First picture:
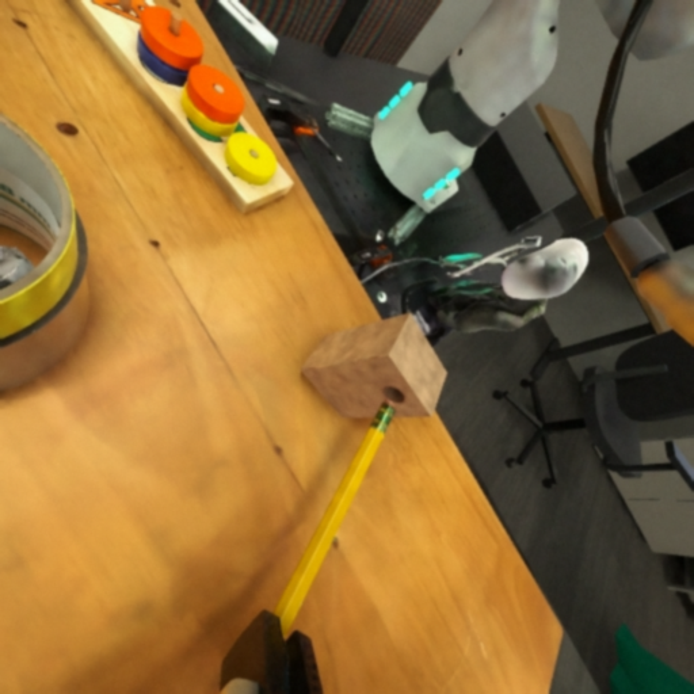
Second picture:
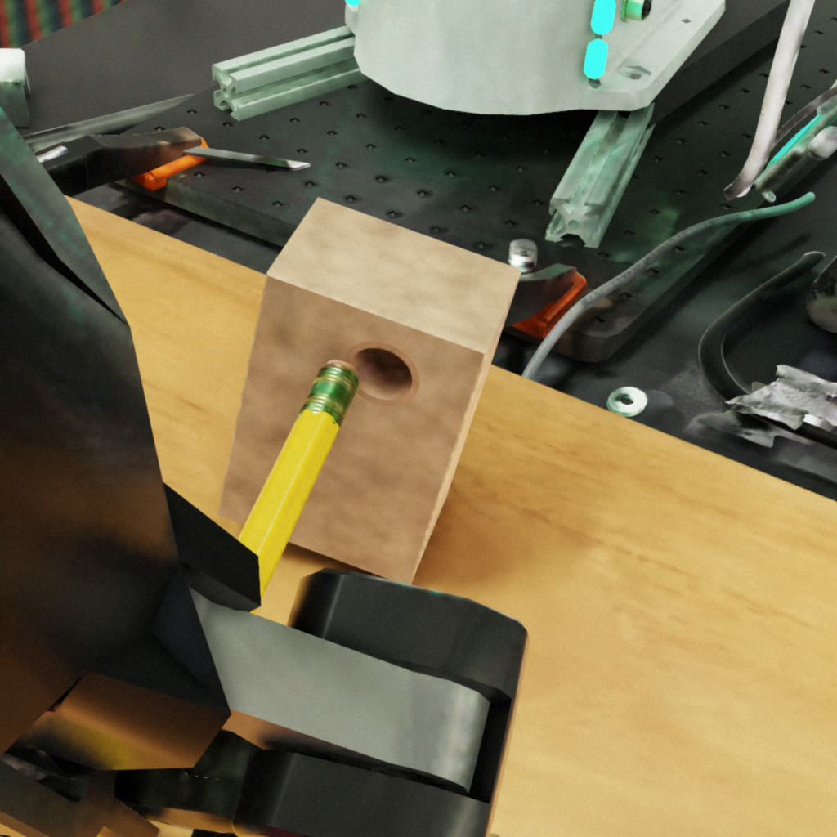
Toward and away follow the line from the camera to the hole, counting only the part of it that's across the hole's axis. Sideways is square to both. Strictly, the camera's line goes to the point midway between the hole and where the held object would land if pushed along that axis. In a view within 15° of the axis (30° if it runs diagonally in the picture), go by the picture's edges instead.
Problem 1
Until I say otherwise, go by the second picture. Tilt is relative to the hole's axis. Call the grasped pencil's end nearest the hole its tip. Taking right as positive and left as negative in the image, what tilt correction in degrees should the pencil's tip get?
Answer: 2°
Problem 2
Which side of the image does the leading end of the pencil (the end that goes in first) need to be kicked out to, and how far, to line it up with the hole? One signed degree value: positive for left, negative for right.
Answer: -2°
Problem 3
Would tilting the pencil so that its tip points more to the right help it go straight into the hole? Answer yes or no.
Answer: yes
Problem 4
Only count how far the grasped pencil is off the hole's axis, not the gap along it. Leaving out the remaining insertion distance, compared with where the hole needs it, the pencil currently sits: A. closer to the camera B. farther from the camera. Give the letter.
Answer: A
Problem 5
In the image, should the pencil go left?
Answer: No
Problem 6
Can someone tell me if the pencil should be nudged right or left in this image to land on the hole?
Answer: It should be nudged right.
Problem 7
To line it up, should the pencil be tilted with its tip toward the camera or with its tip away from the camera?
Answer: Tilt it 4° with its tip away from the camera.
